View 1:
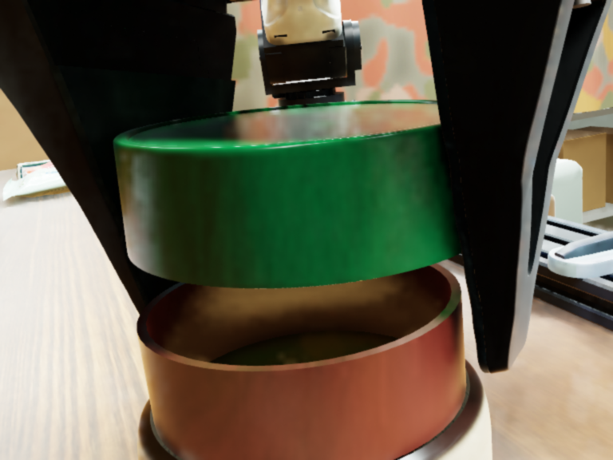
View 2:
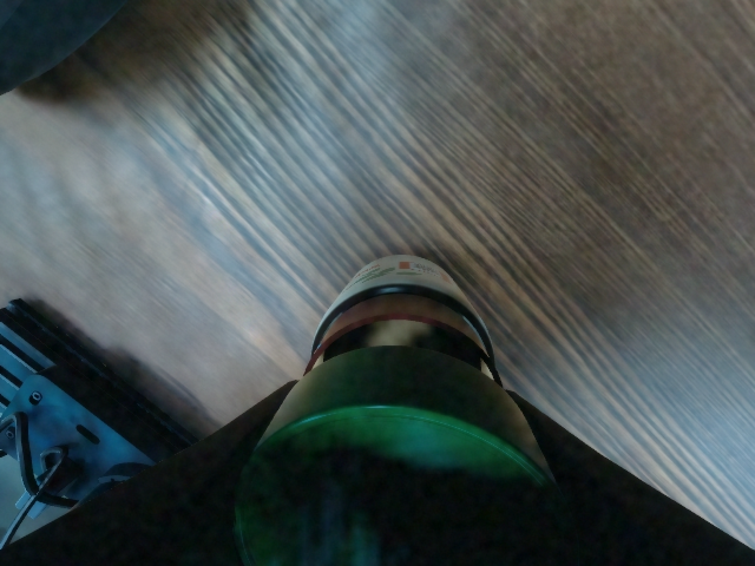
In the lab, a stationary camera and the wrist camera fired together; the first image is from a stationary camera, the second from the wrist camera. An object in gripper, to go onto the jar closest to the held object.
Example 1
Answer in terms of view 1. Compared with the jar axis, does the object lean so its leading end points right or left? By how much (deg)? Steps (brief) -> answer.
Leading end at (308, 226)
20 mm back along its center line: (299, 121)
If it were straight, that would be at (296, 121)
The difference has a component of 3.1 px right
At about 5.47 px/mm, that's 3.1 / 5.47 = 0.6 mm
Its tail end leans asin(0.6 / 20) = 2° that way, so its leading end points left
Final answer: 2° left
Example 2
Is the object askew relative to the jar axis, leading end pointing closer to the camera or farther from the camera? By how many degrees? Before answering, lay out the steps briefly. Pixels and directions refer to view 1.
If it were straight, the object would be seen about 75° from end-on
It's seen about 75° from end-on
Its tail end leans 75 - 75 = 0°
Final answer: 0°
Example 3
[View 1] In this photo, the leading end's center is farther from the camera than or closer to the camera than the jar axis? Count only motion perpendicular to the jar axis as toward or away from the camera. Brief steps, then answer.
View 1: leading end at (308, 226), jar at (298, 295)
View 2: leading end at (398, 463), jar at (399, 410)
Let g be the gap along the axis, d the offset away from view 1's camera, and s the offset to the right in view 1
s ≈ 3.3 mm
In view 1 it looks 12.7 mm out along the axis: 0.94 g + 0.35 d - 0.01 s = 12.7
In view 2 it looks 12.7 mm out along the axis: 0.61 g + 0.7 d + 0.36 s = 12.7
Solving: g = 11.0 mm, d = 6.9 mm
Final answer: farther
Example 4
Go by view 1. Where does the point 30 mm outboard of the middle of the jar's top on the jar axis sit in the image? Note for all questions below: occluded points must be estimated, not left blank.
(279, 133)
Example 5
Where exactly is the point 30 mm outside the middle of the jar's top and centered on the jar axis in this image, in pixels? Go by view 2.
(396, 515)
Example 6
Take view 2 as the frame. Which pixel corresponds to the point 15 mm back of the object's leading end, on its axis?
(394, 524)
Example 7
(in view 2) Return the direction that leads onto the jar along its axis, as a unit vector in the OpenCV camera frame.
[0.09, -0.25, 0.96]
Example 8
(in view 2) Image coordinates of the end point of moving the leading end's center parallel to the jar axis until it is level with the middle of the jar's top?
(399, 431)
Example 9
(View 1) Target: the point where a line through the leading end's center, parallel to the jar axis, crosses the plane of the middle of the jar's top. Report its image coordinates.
(314, 281)
